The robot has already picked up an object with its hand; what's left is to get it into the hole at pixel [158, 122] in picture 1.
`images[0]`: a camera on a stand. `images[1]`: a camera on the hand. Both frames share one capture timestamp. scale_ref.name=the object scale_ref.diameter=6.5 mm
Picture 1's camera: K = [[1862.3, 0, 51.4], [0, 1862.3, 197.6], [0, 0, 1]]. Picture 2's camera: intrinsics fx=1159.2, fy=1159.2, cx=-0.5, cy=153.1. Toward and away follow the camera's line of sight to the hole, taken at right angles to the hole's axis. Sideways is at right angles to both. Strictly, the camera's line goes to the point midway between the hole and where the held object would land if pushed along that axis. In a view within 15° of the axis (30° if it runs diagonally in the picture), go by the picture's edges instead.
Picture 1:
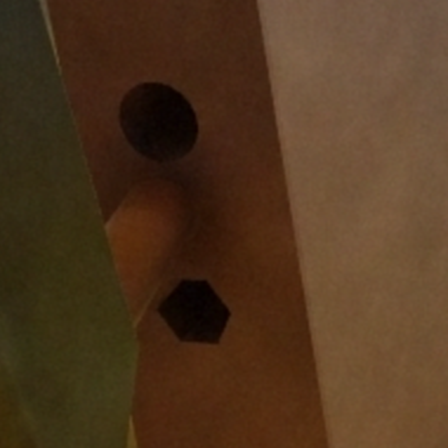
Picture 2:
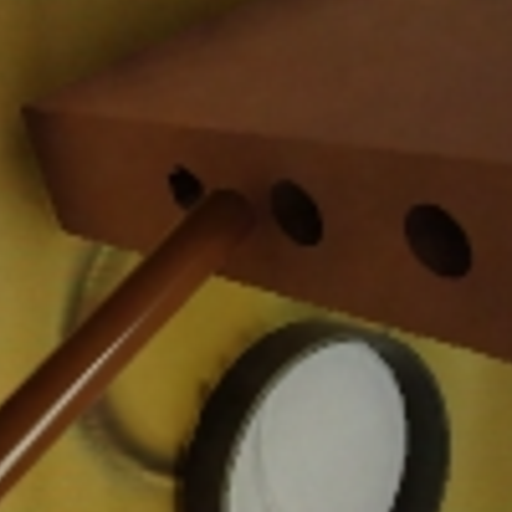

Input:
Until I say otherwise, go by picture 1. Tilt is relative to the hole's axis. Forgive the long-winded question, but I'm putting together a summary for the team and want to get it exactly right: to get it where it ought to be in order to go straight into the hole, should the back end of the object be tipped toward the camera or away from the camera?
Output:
Away
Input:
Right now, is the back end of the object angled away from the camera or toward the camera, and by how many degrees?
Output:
Toward the camera, 14 degrees
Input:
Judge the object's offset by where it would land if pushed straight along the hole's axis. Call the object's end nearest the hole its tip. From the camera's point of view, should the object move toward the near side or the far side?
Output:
Toward the near side.
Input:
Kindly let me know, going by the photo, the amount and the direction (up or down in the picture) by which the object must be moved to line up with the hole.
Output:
Up, 5.8 mm
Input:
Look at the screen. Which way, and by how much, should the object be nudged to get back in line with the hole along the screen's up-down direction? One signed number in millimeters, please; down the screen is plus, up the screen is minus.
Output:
-5.8 mm
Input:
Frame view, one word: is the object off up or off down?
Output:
down
